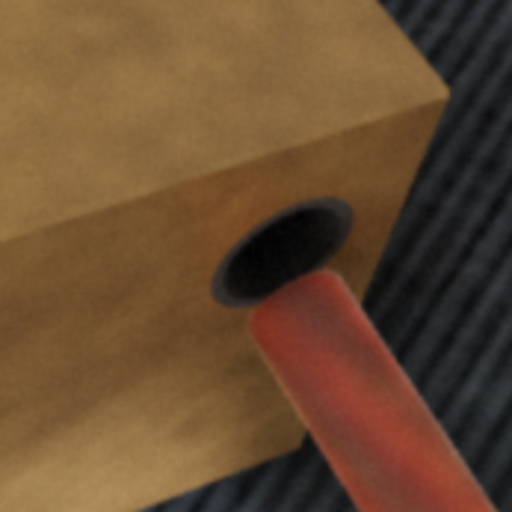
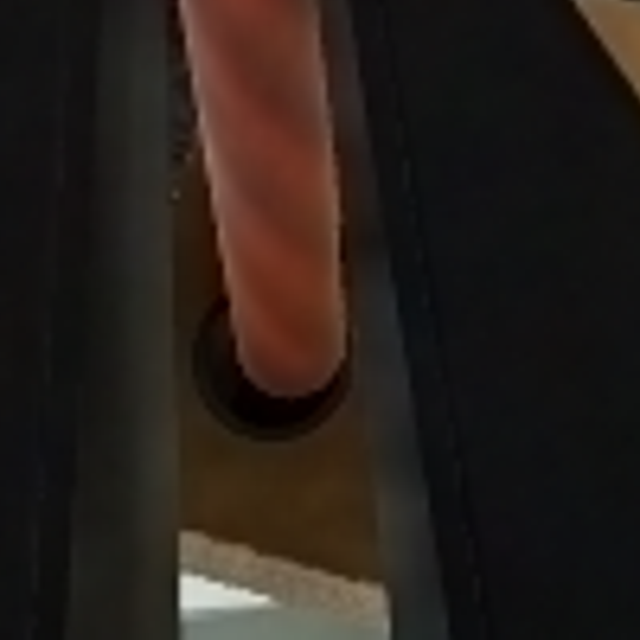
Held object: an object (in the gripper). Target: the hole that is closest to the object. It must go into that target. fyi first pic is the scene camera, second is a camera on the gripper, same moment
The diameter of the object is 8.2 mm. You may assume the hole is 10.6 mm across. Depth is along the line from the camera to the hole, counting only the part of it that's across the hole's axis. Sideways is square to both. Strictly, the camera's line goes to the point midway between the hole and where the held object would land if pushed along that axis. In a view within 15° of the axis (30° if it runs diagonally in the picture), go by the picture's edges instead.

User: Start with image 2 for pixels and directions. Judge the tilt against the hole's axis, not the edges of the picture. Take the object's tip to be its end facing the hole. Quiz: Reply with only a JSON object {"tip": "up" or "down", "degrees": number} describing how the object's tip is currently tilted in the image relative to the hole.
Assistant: {"tip": "down", "degrees": 7}
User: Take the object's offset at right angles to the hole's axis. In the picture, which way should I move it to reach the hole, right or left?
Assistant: left
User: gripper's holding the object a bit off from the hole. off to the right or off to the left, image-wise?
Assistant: to the right
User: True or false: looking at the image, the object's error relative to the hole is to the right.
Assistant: True
